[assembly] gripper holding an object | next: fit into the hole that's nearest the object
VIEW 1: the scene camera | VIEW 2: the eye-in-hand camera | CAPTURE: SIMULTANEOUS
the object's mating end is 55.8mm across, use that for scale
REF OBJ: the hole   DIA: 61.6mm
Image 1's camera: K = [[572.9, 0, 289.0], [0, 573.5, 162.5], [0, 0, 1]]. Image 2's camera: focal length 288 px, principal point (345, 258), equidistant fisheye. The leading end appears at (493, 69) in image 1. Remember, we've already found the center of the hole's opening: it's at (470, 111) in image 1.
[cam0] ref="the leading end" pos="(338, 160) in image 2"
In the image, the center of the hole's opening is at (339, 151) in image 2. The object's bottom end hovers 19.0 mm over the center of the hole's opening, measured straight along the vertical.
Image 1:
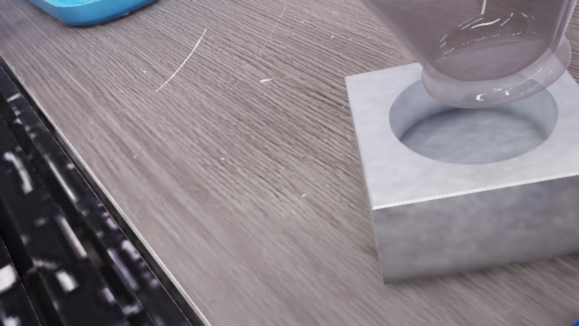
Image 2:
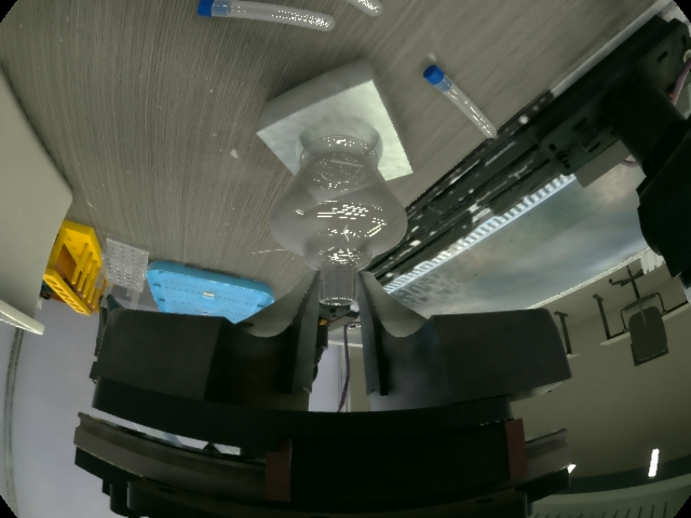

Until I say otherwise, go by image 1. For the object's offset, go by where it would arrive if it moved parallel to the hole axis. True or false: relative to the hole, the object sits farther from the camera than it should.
False
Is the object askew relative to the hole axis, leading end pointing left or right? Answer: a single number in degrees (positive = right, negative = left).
+10
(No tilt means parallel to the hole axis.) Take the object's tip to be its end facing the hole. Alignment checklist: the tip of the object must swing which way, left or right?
left
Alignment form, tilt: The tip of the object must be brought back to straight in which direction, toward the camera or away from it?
The tip must be brought back 3° away from the camera.
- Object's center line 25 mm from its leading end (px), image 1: (482, 5)
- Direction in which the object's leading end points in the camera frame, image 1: [0.35, 0.77, 0.54]
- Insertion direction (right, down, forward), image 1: [0.20, 0.75, 0.63]
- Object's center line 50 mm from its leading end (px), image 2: (337, 230)
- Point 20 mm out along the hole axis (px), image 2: (339, 170)
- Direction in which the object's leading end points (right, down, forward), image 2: [0.00, -0.95, 0.32]
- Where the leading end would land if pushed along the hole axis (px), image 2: (338, 142)
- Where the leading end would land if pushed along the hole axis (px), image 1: (492, 112)
